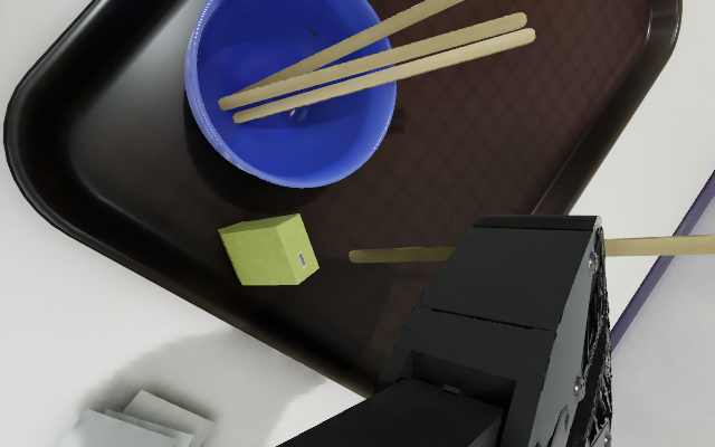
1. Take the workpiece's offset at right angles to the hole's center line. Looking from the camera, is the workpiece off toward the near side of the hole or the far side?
Far side

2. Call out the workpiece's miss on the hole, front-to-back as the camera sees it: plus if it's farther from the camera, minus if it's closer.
+2 mm

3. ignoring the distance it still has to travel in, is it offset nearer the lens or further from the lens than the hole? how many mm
further from the lens, 2 mm

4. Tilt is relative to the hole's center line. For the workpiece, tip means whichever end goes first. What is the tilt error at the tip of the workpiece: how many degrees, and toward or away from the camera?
6° toward the camera

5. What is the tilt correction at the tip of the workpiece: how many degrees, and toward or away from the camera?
6° away from the camera

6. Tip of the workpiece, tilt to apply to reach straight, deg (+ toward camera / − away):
-6°
